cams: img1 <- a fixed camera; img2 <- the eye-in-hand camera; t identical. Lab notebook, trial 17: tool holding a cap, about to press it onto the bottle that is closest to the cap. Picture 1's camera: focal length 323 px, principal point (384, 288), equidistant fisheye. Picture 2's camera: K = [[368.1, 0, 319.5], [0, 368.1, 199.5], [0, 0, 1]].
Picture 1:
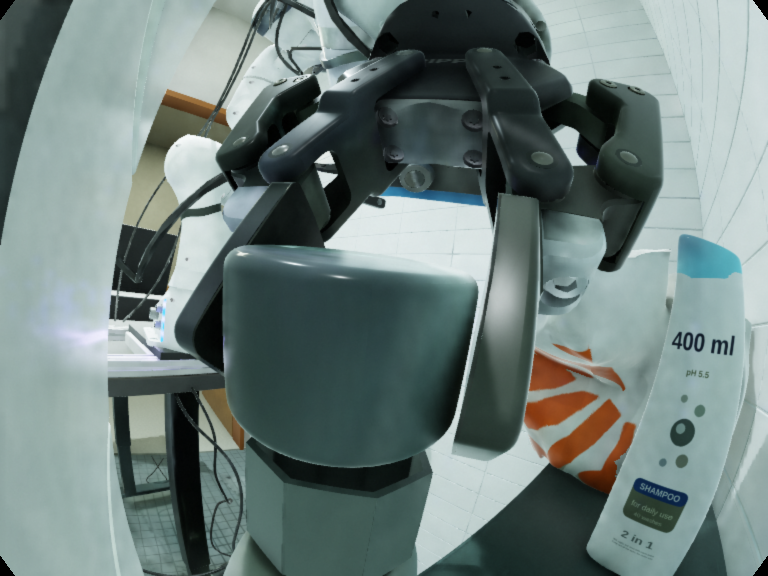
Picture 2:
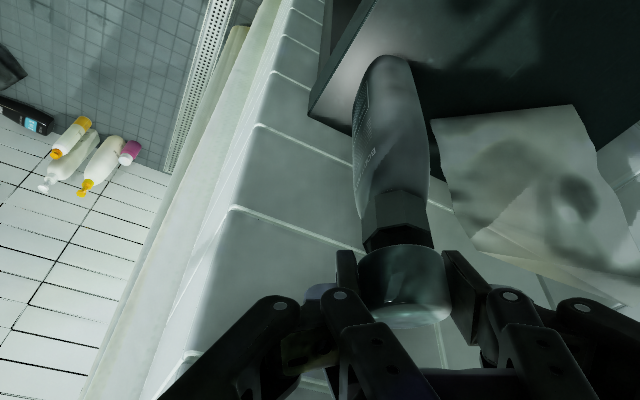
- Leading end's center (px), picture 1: (342, 400)
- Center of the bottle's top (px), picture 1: (342, 445)
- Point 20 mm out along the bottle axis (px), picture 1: (358, 329)
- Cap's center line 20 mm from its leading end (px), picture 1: (354, 278)
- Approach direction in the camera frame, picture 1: [-0.15, 0.99, -0.05]
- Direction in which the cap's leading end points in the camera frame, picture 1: [-0.12, 0.98, 0.16]
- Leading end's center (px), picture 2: (398, 261)
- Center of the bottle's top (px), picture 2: (398, 246)
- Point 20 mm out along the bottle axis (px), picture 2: (404, 286)
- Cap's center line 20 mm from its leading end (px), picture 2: (404, 309)
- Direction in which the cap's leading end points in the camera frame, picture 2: [0.00, -0.83, 0.55]
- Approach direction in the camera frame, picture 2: [0.04, -0.70, 0.71]
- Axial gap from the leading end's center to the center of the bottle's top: 8 mm
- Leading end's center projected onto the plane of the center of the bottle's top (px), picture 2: (396, 246)
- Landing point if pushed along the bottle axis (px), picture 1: (336, 444)
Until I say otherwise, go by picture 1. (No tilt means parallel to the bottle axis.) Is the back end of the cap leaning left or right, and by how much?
Left, 2°
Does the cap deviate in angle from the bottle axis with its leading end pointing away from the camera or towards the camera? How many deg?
Away, 12°
